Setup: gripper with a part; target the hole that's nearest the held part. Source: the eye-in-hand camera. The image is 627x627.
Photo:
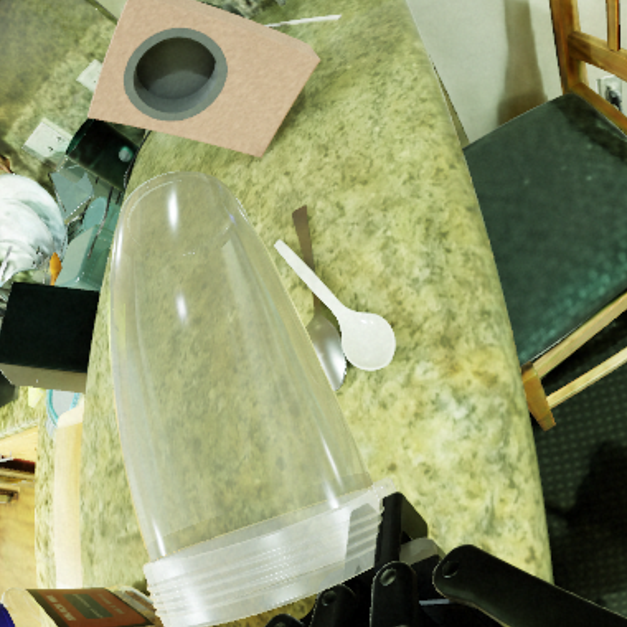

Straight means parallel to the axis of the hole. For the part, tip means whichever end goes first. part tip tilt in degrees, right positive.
-4.9

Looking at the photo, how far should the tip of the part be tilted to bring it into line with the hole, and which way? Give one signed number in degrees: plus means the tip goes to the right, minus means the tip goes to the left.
4.9°

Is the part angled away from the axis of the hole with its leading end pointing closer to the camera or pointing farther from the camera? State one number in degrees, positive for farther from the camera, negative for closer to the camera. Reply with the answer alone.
-6.2

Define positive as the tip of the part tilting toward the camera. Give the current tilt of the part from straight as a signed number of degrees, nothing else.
6.2

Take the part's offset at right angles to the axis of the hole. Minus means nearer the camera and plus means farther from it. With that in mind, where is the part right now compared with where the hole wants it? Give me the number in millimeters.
-4.0 mm

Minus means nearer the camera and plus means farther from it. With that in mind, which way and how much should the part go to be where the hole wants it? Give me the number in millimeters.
+4.0 mm

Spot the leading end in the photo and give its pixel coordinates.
(177, 215)

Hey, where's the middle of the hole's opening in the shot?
(175, 76)

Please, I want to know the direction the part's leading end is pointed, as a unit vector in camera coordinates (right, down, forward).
[-0.39, -0.86, 0.32]

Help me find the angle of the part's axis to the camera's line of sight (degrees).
45.3 degrees

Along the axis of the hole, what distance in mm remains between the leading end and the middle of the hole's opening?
Hard to tell at this size: about 191 to 236 mm. A closer look would settle it.

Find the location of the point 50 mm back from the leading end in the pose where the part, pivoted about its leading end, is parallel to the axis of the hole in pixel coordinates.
(182, 282)

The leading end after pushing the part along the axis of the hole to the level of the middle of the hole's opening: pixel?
(175, 72)
